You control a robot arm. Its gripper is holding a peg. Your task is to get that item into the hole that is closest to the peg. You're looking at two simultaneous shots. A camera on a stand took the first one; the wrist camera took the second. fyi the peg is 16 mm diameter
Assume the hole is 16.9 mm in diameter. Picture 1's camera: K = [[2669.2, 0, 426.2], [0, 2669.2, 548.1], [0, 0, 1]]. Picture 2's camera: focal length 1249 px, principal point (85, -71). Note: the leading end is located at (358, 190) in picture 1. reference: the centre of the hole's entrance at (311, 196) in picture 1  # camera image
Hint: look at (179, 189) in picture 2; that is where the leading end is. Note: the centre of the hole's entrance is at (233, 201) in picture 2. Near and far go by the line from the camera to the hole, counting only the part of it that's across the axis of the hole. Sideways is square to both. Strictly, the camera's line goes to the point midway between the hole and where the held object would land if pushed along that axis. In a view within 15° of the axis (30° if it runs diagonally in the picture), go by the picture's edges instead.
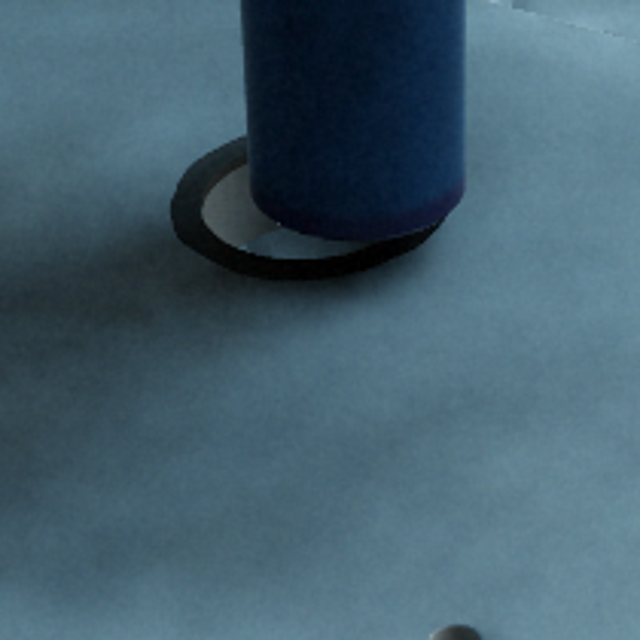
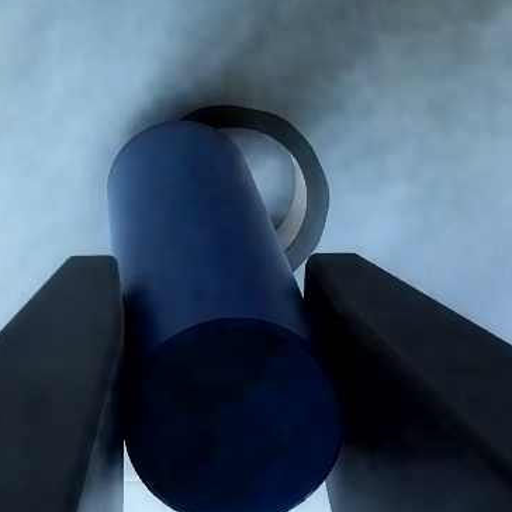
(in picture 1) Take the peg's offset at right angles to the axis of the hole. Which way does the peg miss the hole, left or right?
right
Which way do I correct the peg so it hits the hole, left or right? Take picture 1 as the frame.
left
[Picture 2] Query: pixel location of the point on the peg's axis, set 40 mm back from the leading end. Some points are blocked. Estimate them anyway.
(220, 365)
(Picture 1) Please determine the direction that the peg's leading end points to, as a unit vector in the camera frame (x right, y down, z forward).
[0.01, 0.80, 0.60]
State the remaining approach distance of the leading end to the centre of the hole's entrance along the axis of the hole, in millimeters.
4.0 mm
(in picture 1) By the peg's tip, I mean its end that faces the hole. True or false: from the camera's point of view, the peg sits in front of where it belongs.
True
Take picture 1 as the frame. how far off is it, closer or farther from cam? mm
closer, 6.0 mm
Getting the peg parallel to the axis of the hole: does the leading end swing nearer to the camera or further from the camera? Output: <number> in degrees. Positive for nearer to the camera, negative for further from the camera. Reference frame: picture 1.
-3
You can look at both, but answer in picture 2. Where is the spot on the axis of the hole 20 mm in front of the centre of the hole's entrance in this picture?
(258, 259)
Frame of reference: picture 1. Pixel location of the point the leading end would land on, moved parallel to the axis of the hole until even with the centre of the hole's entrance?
(361, 235)
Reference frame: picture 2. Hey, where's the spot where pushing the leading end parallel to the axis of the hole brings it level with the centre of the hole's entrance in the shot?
(176, 179)
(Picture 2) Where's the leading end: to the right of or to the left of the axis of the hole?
left
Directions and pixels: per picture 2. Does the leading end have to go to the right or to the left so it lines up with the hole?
right
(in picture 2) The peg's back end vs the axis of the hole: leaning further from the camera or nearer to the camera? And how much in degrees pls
further, 4°
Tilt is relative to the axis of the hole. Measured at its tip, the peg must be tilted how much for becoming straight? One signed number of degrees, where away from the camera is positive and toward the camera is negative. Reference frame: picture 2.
+4°
